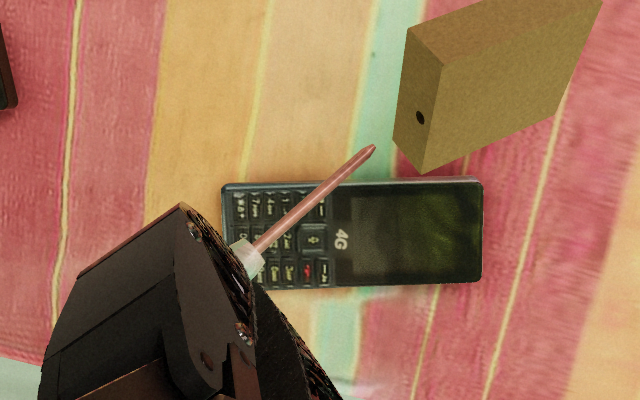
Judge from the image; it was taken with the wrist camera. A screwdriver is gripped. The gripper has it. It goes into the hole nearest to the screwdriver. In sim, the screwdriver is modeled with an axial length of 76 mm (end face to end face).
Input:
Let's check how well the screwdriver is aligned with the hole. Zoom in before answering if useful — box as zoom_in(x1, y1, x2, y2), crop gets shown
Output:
zoom_in(260, 30, 460, 230)
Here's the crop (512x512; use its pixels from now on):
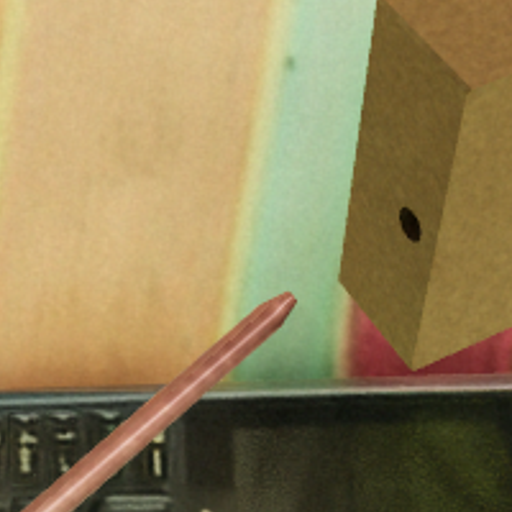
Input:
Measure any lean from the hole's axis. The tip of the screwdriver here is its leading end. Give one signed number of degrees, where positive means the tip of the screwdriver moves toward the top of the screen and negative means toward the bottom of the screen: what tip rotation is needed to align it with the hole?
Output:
-17
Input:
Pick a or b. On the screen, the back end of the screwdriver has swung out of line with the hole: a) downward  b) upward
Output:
a
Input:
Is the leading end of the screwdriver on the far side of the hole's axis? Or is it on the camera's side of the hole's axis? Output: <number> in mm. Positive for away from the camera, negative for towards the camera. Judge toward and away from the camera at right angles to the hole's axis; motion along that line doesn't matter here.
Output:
-2.4
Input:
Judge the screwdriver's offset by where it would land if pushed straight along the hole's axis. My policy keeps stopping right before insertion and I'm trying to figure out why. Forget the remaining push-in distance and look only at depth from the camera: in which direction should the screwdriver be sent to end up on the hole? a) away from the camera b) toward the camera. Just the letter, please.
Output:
a
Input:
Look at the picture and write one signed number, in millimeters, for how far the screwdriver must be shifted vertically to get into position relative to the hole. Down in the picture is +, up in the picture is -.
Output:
-2.6 mm
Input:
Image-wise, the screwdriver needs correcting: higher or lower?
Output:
Higher
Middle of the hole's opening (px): (410, 224)
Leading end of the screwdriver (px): (291, 297)
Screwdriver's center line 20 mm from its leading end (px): (177, 396)
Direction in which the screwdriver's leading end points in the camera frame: [0.72, -0.63, 0.28]
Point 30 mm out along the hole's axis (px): (211, 308)
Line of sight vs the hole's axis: 62°
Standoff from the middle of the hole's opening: 20.5 mm
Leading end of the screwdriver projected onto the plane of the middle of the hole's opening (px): (425, 240)
